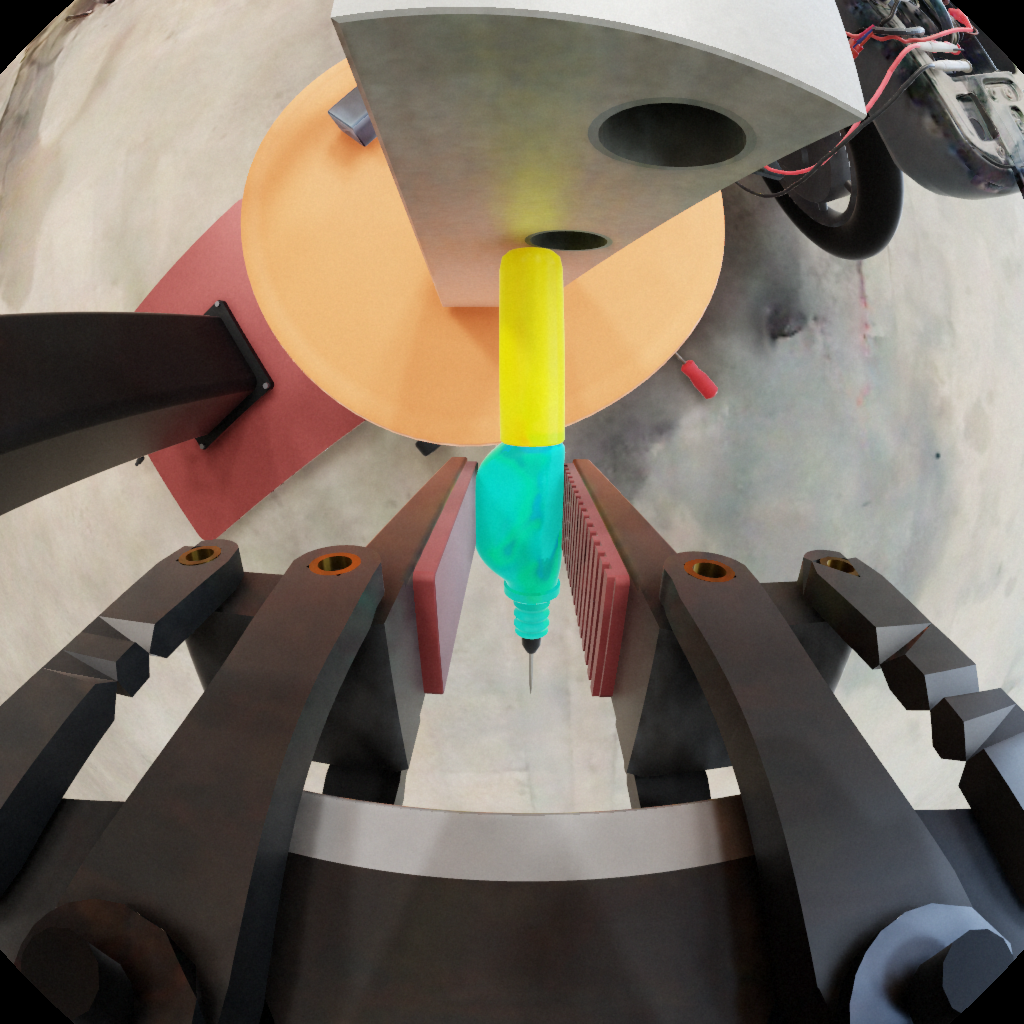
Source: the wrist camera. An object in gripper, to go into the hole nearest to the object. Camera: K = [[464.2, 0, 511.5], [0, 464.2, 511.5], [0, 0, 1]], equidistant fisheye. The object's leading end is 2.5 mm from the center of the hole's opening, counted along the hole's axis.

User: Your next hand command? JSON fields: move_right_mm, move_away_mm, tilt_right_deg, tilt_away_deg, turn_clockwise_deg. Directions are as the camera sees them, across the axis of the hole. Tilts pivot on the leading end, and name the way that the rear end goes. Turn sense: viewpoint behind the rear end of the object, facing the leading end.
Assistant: {"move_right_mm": 9.3, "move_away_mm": 0.2, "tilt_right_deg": -1, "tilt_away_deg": -1, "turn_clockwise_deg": 0}

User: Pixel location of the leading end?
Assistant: (530, 249)

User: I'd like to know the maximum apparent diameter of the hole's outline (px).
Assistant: 77

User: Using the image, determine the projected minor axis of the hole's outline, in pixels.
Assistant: 19

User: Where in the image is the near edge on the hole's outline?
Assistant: (570, 231)

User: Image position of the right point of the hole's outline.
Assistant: (607, 243)

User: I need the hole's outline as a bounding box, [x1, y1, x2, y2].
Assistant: [529, 231, 607, 250]

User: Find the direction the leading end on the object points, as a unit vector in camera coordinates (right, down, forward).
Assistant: [-0.01, -0.94, -0.33]

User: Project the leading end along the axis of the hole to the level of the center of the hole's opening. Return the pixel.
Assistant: (530, 240)

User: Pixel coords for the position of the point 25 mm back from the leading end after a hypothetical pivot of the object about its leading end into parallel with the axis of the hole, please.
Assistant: (530, 346)
